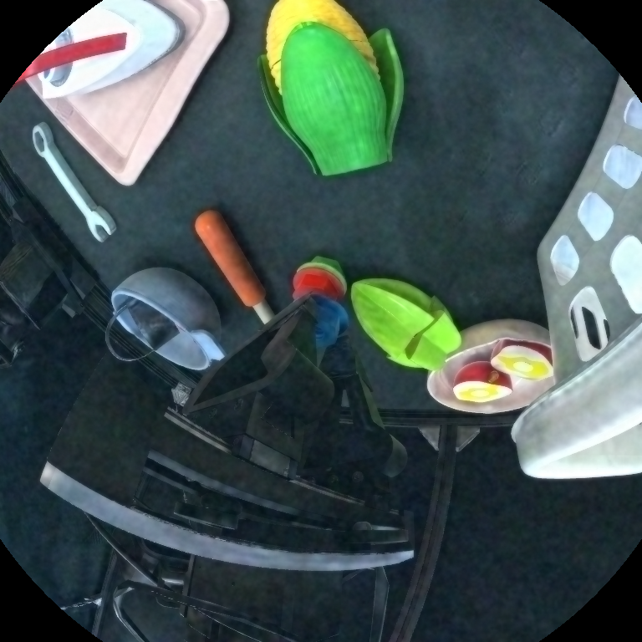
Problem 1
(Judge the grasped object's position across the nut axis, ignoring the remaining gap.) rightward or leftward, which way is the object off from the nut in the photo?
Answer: rightward

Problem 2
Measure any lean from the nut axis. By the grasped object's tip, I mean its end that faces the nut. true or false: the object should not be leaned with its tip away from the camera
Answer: true

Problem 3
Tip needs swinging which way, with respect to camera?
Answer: Toward the camera.

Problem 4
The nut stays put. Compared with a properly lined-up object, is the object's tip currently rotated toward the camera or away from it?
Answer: The tip is rotated 4° away from the camera.

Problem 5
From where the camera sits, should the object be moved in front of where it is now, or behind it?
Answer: behind

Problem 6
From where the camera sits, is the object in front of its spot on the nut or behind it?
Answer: in front

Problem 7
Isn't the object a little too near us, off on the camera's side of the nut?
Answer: Yes
